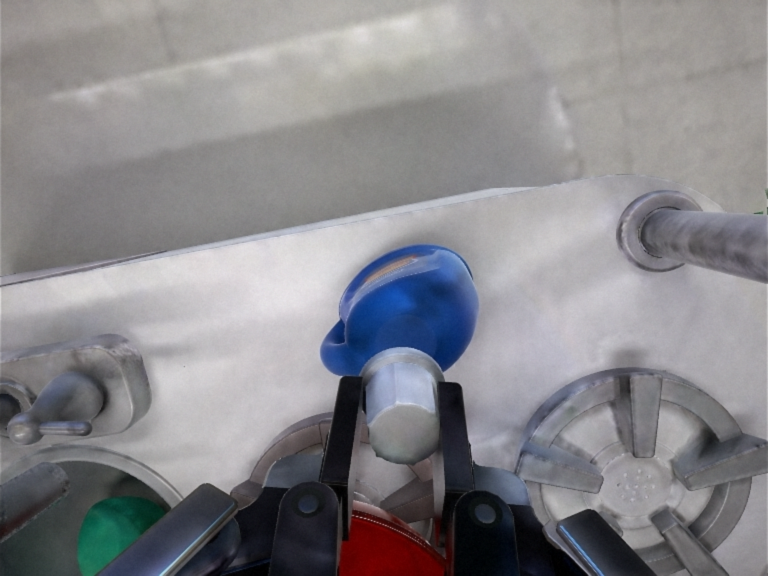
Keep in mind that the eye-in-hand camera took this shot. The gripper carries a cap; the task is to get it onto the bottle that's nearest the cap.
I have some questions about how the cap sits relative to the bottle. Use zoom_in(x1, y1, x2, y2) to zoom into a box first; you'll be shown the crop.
zoom_in(300, 250, 490, 440)
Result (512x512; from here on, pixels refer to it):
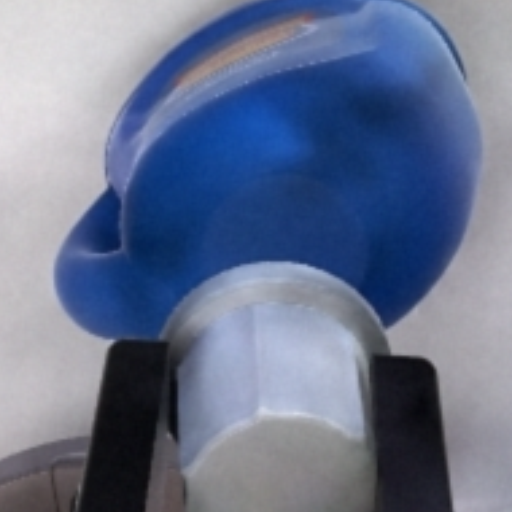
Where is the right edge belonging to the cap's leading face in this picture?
[389, 369]
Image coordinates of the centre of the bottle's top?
[282, 254]
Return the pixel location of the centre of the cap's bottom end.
[272, 363]
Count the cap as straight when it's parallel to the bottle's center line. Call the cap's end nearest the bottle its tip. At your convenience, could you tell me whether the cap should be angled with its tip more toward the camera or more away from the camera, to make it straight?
Away
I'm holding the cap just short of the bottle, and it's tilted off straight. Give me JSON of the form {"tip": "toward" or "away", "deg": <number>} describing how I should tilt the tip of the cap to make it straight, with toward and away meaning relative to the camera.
{"tip": "away", "deg": 9.7}
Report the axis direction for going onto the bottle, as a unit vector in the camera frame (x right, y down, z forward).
[0.07, -0.19, 0.98]
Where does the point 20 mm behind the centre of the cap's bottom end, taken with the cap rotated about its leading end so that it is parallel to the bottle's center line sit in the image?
[265, 442]
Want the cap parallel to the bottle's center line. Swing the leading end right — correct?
Yes
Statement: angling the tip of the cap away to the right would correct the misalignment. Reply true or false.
true
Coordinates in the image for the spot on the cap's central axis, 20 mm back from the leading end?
[282, 475]
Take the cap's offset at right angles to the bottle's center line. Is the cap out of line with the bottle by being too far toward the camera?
No
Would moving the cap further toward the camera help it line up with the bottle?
Yes
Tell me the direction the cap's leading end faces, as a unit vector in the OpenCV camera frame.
[-0.02, -0.36, 0.93]
